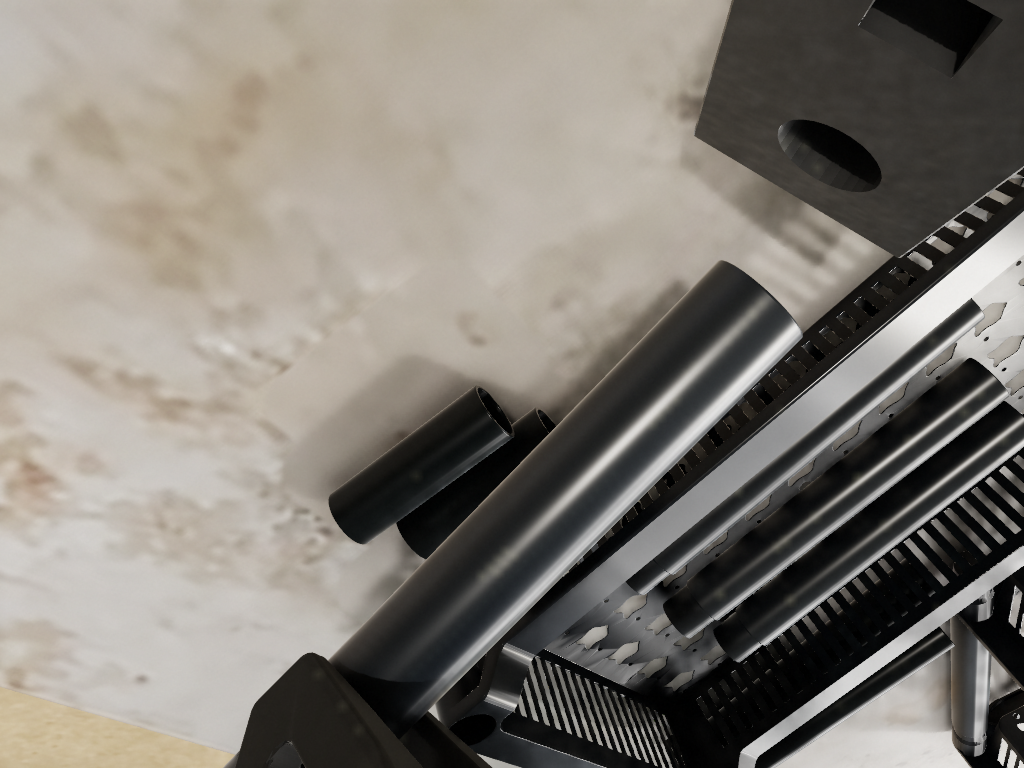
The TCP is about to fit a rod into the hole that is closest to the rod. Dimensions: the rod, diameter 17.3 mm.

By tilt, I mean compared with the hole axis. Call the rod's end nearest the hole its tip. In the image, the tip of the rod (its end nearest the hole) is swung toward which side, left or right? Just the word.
right

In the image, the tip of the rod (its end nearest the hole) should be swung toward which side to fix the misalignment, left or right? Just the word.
left

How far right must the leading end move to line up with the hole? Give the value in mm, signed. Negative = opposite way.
-4

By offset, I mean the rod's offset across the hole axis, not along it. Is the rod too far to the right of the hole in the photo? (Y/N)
Y

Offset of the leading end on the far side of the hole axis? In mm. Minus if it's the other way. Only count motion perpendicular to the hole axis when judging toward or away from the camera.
-12

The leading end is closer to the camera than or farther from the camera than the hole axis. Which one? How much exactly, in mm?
closer, 12 mm

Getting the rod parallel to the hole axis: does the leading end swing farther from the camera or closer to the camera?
farther

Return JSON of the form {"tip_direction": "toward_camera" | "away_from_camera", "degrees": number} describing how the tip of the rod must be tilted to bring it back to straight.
{"tip_direction": "away_from_camera", "degrees": 6}

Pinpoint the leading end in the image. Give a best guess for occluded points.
(760,298)

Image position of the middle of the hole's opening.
(828,157)

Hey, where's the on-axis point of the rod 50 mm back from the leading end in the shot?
(535,525)

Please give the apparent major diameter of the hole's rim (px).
115 px

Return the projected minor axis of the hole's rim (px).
54 px

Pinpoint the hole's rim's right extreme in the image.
(878,185)

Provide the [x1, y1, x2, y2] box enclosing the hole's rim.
[778, 119, 881, 191]

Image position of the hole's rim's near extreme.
(843,132)

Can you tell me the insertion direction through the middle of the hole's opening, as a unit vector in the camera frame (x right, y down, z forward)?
[0.56, -0.82, 0.04]

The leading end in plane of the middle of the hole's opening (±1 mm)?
no

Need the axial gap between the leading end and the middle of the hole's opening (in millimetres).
30 mm

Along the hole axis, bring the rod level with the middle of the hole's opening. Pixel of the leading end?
(867,138)

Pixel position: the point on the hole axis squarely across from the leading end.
(729,303)
